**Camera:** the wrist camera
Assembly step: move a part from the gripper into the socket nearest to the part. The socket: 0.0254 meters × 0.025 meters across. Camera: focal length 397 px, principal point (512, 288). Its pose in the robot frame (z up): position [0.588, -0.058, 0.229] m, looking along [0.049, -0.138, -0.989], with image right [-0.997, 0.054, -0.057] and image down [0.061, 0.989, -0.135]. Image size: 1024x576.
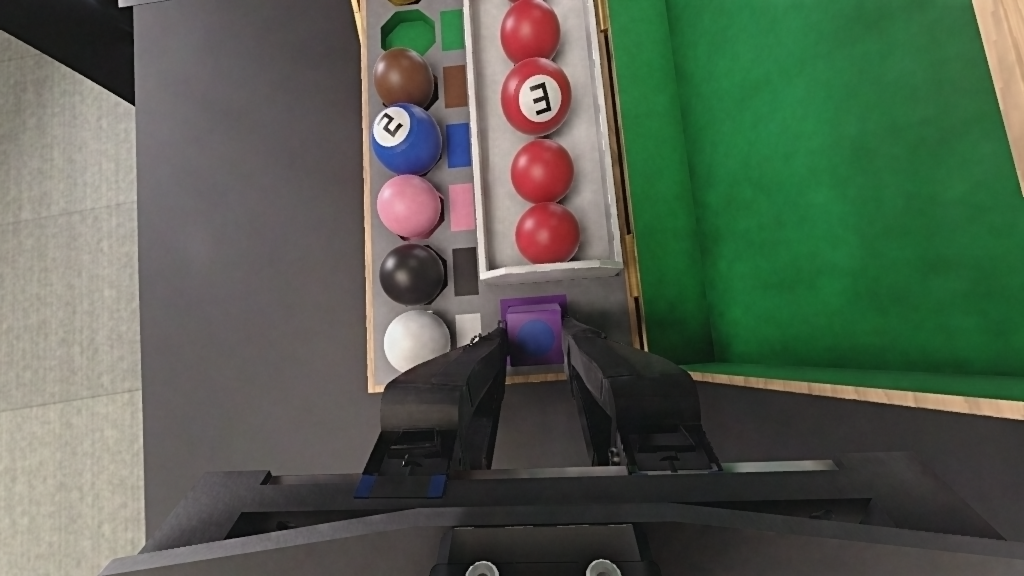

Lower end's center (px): (535, 329)
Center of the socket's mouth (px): (535, 330)
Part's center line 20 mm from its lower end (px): (535, 337)
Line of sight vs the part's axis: 10°
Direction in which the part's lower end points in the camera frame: [0.06, -0.07, 1.00]
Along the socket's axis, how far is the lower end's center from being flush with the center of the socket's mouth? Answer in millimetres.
Unclear when looking along the axis: about 0 to 13 mm. A side view would help.
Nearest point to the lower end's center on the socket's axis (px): (535, 329)
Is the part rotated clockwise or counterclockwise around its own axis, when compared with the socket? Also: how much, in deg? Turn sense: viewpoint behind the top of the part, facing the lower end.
Counterclockwise, 1°
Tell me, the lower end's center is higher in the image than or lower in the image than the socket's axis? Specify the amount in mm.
0 mm
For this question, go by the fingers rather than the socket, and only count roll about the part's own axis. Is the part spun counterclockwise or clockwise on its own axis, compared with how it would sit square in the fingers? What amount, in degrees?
Counterclockwise, 1°
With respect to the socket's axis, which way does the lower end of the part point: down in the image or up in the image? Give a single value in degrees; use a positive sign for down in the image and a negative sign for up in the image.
-12
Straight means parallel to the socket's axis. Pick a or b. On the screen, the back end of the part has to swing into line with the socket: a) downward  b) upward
b
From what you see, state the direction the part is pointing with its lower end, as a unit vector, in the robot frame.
[-0.01, -0.20, -0.98]
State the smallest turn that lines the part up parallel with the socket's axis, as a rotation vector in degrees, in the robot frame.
[12, -1, 0]
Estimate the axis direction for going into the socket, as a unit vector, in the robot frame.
[0.00, 0.00, -1.00]
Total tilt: 12°
